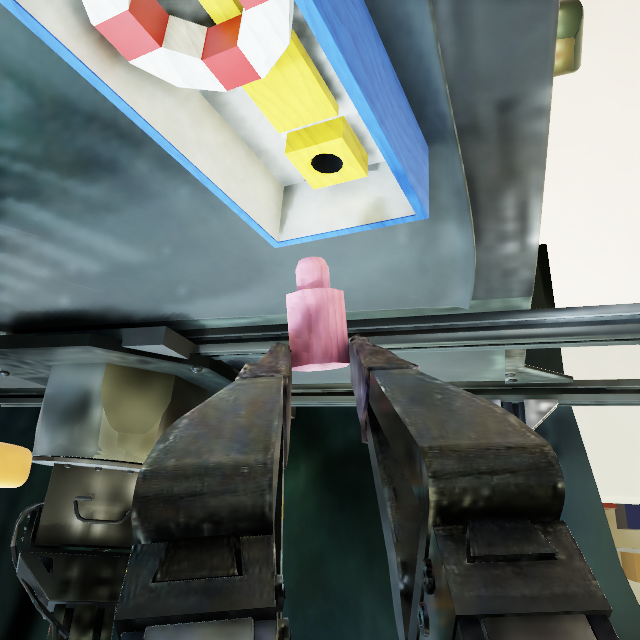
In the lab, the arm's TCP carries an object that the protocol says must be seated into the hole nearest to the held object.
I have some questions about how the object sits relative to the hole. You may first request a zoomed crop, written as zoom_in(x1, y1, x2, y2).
zoom_in(190, 90, 560, 460)
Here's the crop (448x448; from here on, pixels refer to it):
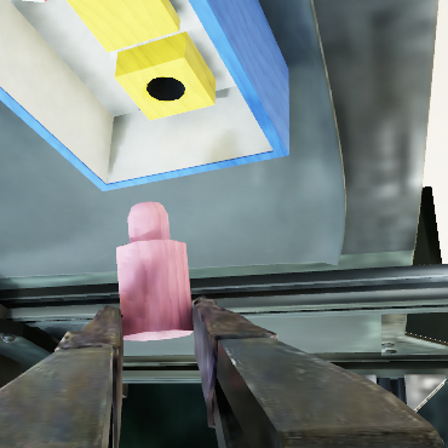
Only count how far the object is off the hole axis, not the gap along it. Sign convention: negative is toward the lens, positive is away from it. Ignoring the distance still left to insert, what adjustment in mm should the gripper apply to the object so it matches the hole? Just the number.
7.9
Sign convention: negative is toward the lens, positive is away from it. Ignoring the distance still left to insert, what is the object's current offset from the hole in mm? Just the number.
-7.9
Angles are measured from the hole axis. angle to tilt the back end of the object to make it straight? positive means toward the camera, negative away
+9°
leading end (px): [146, 206]
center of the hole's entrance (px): [165, 91]
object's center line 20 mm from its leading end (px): [153, 283]
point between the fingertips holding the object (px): [156, 319]
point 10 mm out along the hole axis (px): [163, 121]
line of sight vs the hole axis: 52 degrees
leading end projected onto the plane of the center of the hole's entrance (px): [157, 73]
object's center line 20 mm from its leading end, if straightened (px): [140, 280]
